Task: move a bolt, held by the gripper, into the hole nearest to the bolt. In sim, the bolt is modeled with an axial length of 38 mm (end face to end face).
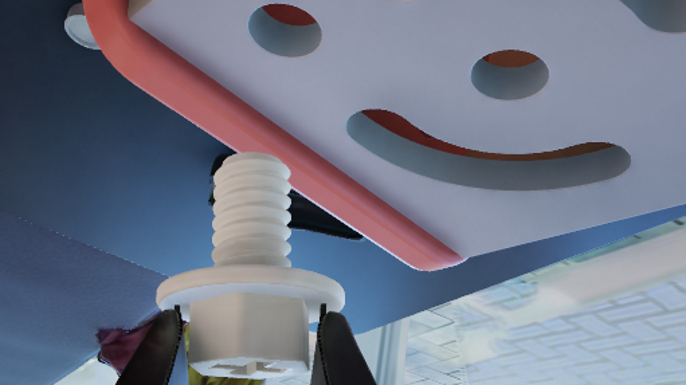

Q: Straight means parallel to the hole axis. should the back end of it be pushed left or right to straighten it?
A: left
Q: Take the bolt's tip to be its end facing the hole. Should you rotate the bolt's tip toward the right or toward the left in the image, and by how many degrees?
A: Toward the right, 12°
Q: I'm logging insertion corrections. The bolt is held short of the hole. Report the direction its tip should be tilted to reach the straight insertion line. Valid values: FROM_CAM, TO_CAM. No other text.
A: FROM_CAM
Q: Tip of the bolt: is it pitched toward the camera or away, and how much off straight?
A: Toward, 6°
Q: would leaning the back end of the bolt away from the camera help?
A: no
